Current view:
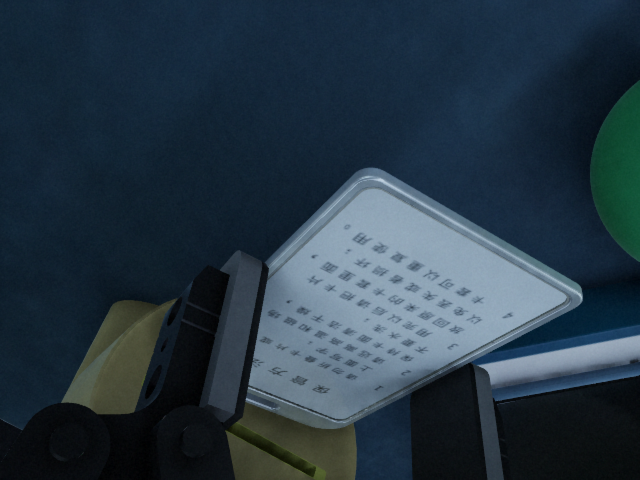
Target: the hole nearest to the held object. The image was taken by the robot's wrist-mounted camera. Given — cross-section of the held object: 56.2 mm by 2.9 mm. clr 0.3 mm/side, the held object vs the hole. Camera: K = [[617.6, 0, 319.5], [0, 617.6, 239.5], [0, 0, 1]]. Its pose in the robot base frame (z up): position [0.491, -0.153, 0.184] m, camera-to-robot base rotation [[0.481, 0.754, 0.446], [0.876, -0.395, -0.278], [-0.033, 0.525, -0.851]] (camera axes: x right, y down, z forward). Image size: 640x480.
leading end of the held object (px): [251, 400]
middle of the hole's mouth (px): [239, 430]
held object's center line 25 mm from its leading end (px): [295, 369]
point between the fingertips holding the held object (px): [347, 340]
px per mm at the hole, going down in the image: 3.5
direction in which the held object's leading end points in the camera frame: [-0.54, 0.50, 0.68]
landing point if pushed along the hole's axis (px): [238, 406]
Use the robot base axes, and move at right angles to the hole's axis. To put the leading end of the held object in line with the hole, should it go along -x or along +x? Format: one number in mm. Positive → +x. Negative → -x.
4
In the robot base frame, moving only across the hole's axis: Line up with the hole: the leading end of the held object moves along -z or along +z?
+z
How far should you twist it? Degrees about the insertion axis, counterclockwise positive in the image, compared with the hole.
-7
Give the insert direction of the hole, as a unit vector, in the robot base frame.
[0.36, -0.86, -0.36]
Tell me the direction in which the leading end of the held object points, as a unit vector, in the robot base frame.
[0.42, -0.86, -0.30]
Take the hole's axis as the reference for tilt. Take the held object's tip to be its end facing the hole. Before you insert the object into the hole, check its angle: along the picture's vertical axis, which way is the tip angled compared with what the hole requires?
Down
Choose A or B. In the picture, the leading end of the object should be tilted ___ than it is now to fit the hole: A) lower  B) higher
B
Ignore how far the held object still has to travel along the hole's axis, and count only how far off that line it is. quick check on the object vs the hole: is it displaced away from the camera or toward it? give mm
away from the camera, 3 mm
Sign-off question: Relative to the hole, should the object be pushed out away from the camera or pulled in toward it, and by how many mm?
In toward the camera, 3 mm
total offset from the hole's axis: 7 mm
